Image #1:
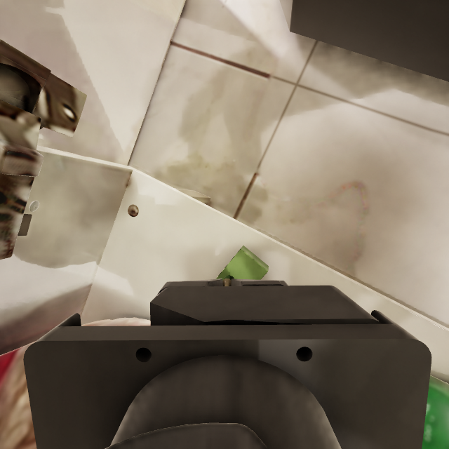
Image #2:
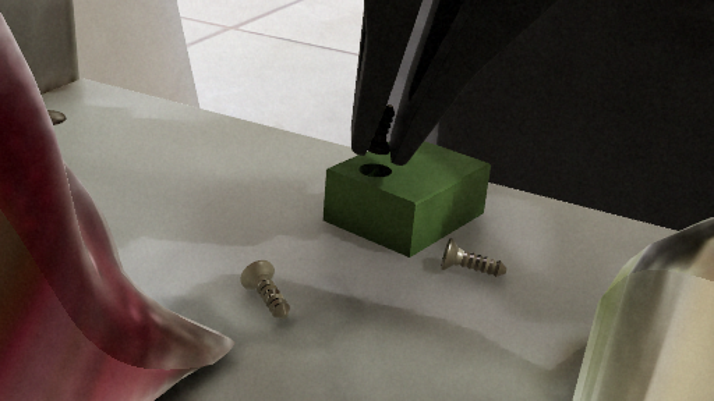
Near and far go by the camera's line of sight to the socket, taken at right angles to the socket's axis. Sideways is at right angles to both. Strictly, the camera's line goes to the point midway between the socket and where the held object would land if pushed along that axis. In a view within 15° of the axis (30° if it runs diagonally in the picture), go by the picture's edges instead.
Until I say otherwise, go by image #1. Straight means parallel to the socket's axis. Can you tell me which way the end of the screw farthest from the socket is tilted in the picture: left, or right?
Right
